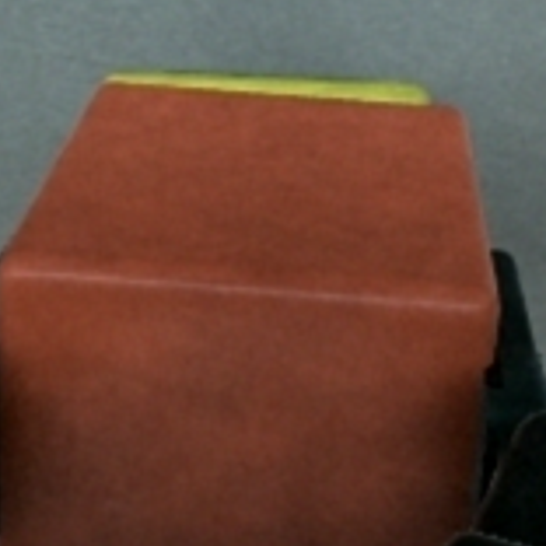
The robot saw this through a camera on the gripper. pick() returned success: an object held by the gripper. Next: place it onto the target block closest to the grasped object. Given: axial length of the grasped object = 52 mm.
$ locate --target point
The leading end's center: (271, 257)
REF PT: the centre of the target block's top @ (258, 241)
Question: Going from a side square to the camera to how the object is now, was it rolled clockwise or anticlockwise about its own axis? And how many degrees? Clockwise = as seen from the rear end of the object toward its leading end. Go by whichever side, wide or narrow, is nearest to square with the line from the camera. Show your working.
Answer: Across its leading end, its midline runs from (95, 244) to (447, 270)
Square to the camera, that would run from (96, 231) to (445, 283)
So it's rolled about 5° anticlockwise
Answer: 5 degrees anticlockwise

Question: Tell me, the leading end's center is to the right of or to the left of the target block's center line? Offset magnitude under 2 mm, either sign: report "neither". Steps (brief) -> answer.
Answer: Leading end at (271, 257), target block at (258, 241)
Gap along the axis ≈ 13.3 mm
Pushed straight on, it lands at (275, 244)
Its miss has a component of 16.6 px to the right
Scale that way ≈ 6.63 px/mm
Offset = 16.6 / 6.63 = 2.5 mm
Answer: Right

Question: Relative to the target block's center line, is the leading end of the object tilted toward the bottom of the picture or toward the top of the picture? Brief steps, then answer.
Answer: Leading end at (271, 257)
50 mm back along its center line: (235, 492)
If it were straight, that would be at (251, 330)
The difference has a component of 170.0 px toward the bottom of the picture
At about 10.01 px/mm, that's 170.0 / 10.01 = 17.0 mm
Its rear end leans asin(17.0 / 50) = 20° that way, so its leading end points toward the top of the picture
Answer: Up

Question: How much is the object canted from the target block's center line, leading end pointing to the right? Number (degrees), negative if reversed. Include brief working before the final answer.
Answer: Leading end at (271, 257)
50 mm back along its center line: (235, 492)
If it were straight, that would be at (251, 330)
The difference has a component of 16.6 px to the left
At about 9.75 px/mm, that's 16.6 / 9.75 = 1.7 mm
Its rear end leans asin(1.7 / 50) = 2° that way, so its leading end points to the right
Answer: 2
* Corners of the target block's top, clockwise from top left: (101, 74), (429, 87), (418, 410), (83, 398)
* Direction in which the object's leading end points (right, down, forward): [0.02, -0.25, 0.97]
